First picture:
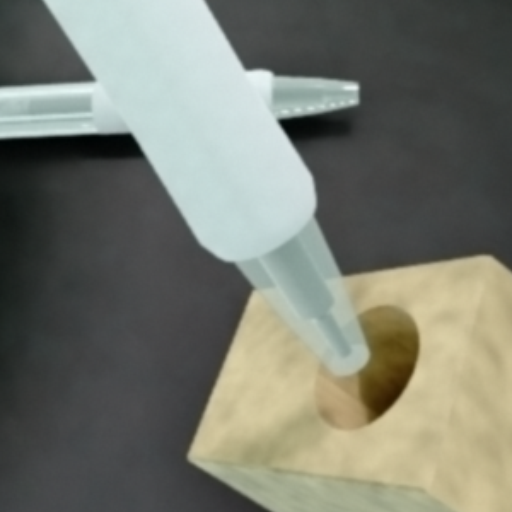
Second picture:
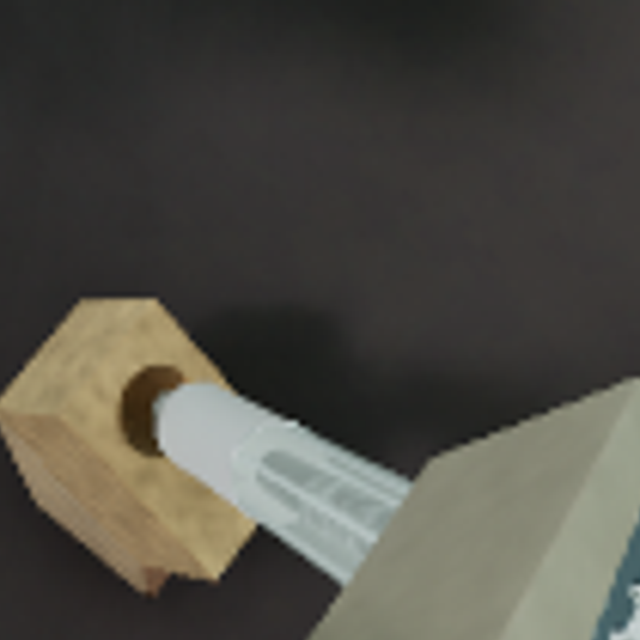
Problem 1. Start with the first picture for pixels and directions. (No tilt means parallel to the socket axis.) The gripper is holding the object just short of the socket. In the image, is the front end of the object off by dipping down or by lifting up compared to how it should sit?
down
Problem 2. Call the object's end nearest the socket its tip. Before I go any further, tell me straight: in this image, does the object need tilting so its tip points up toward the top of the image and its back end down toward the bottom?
Yes
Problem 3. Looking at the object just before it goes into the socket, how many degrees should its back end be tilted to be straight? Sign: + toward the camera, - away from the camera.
-2.6°
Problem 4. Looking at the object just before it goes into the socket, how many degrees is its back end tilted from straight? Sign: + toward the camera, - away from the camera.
+2.6°
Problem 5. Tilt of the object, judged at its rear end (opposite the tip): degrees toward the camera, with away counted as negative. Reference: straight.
2.6°
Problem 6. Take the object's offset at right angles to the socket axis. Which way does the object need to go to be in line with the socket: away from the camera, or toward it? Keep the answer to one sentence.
It needs to go away from the camera.
